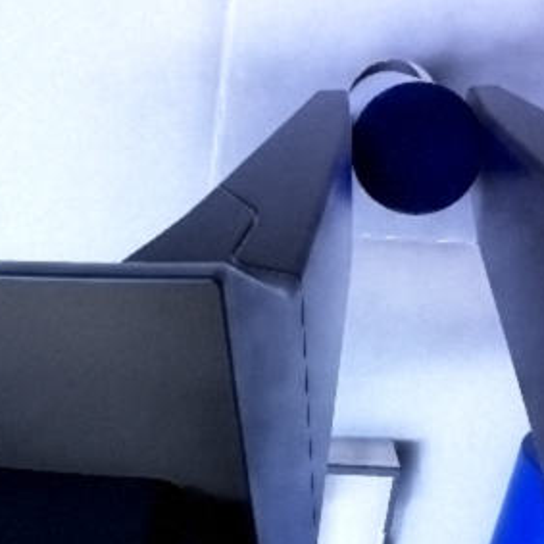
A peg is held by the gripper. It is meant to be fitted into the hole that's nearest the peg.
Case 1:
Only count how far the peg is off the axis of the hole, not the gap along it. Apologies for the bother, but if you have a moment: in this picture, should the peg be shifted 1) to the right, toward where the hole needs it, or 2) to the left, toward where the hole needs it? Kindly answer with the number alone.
1
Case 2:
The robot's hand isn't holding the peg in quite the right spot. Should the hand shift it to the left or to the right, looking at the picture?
It should shift it to the right.
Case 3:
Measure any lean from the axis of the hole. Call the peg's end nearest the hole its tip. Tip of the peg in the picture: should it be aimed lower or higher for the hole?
higher
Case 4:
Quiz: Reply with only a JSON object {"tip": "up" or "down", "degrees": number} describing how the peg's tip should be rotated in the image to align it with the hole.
{"tip": "up", "degrees": 3}
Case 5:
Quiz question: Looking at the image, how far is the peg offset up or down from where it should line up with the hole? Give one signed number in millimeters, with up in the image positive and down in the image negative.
-1.3 mm
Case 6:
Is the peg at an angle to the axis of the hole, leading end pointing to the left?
no
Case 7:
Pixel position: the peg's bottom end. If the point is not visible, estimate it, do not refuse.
(388, 116)
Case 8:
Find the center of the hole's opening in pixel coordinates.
(394, 106)
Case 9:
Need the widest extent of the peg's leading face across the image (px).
91
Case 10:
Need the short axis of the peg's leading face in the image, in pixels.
90
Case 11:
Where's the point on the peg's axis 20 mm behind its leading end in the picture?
(397, 127)
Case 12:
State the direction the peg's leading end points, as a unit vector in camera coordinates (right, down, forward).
[0.02, -0.03, 1.00]
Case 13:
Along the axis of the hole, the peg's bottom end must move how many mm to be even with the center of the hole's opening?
Unclear when looking along the axis: roughly 0 to 15 mm. A side view would help.
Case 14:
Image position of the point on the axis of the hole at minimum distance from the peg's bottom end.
(397, 109)
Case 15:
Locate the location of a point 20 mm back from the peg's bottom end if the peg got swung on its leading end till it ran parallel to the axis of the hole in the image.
(407, 134)
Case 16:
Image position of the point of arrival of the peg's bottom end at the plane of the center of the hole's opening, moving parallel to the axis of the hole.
(385, 114)
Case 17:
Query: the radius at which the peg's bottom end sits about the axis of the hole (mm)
2.0
